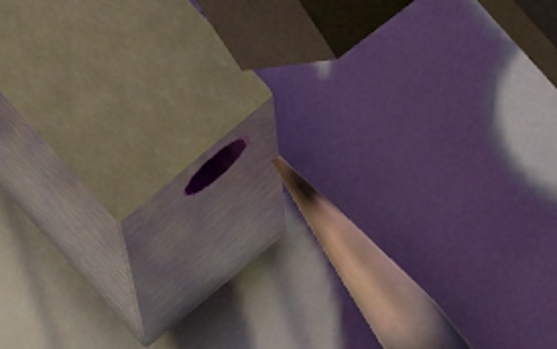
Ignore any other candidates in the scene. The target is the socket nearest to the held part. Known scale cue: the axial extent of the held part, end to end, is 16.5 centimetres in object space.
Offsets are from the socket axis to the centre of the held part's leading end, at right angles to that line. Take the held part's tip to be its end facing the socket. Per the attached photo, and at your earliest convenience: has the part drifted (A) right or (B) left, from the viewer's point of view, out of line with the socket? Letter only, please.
A
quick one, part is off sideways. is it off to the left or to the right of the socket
to the right
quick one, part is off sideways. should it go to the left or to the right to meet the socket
to the left
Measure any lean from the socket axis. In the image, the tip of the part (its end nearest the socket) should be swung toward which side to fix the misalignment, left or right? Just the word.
left
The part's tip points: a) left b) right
b
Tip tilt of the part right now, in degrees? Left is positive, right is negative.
-3°
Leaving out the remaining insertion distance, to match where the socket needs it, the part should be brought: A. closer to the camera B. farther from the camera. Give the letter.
A
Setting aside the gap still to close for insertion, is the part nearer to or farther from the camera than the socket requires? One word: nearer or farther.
farther
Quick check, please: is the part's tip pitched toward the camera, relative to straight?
Yes
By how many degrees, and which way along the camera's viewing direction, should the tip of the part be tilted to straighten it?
11° away from the camera
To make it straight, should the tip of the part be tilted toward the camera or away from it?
The tip should be tilted 11° away from the camera.
